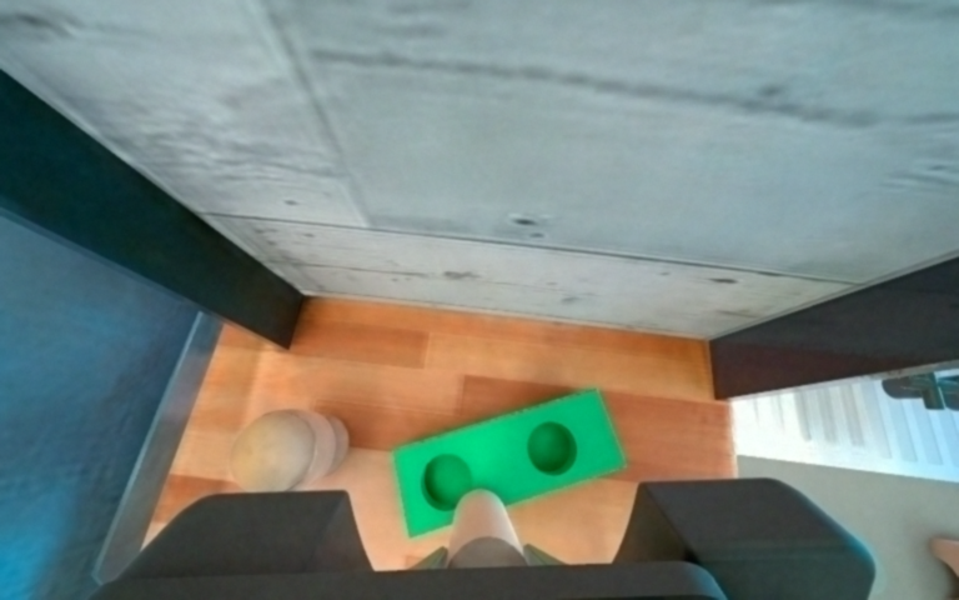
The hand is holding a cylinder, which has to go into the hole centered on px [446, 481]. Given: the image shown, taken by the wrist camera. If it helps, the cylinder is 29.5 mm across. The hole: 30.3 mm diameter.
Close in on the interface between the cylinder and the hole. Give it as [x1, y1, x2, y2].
[370, 360, 610, 600]
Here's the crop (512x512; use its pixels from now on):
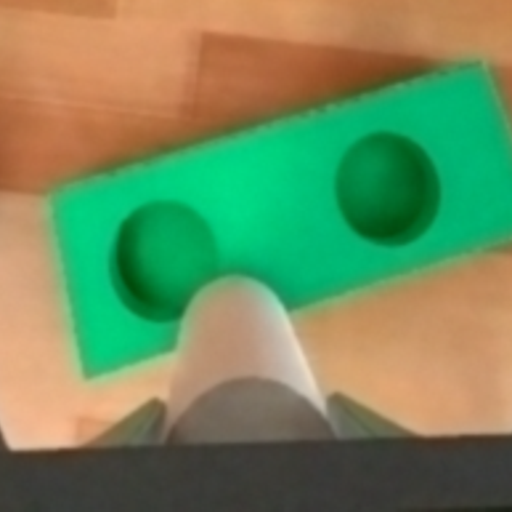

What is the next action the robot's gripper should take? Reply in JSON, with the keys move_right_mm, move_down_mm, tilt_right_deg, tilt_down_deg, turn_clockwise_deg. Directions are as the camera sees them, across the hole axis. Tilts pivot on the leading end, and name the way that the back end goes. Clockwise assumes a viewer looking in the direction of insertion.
{"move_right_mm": -19.9, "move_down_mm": -18.2, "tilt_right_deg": -1, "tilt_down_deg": 1, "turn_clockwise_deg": 0}

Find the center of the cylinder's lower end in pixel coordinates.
(235, 338)

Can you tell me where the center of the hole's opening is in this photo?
(163, 259)

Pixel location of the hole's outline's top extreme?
(164, 199)

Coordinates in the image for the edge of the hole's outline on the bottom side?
(161, 322)

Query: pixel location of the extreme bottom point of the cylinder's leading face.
(235, 405)

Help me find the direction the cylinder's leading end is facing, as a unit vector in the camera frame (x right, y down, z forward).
[-0.03, 0.34, 0.94]

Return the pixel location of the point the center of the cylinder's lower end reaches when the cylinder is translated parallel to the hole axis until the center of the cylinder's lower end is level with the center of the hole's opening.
(234, 334)

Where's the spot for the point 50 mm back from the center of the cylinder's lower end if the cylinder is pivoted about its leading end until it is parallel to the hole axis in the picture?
(239, 407)

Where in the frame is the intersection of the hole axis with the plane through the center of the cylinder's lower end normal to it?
(162, 261)
